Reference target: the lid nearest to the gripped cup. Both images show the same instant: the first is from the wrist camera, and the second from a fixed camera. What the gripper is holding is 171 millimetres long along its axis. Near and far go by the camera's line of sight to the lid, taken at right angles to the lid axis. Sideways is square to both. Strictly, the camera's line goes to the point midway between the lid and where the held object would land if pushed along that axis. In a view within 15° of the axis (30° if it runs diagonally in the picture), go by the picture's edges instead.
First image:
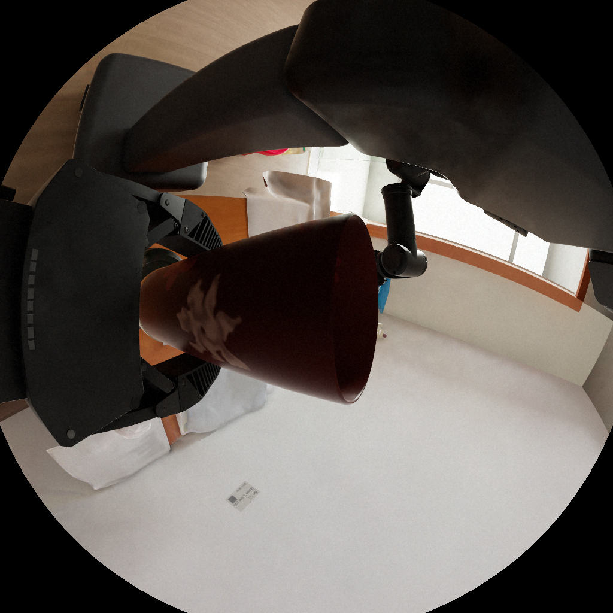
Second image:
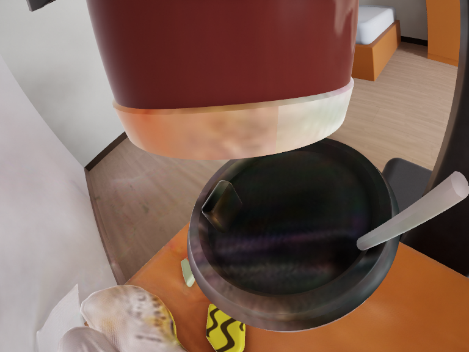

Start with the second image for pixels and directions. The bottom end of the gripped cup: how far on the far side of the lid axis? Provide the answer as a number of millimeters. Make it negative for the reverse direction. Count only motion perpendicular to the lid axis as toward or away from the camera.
10.4
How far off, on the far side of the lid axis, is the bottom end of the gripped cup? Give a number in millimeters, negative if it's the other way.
10.4
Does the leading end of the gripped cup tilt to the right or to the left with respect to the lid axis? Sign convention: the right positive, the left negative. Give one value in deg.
-16.1
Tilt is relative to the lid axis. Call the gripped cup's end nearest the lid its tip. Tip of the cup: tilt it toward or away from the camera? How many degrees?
Away, 5.4°
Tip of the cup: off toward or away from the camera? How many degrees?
Toward, 5.4°
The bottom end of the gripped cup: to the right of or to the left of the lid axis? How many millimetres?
4.3 mm left
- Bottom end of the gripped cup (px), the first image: [165, 304]
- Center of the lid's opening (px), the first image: [159, 292]
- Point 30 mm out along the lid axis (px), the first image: [171, 301]
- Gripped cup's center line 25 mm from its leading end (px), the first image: [178, 305]
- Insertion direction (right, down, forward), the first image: [-0.85, -0.31, 0.43]
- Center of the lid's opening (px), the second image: [284, 201]
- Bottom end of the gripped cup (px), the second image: [234, 103]
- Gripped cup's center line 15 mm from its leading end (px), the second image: [229, 53]
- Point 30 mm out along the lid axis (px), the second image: [263, 139]
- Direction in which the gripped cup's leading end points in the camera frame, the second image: [0.08, 0.79, 0.61]
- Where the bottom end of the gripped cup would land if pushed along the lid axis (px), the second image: [267, 186]
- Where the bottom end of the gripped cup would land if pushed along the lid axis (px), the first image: [149, 293]
